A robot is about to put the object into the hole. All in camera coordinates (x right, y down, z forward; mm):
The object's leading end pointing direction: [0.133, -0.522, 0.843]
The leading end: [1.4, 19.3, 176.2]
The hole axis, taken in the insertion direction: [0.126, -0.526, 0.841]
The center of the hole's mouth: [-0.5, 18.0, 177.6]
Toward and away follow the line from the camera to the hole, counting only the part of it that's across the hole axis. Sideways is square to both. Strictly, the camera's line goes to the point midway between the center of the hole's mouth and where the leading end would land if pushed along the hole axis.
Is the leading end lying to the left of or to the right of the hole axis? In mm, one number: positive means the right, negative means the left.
2
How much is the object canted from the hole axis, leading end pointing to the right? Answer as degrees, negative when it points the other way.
0
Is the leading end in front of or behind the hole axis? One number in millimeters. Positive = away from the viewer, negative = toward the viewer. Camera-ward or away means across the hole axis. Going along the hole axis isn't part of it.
0
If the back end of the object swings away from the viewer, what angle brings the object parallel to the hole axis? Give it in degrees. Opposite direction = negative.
0
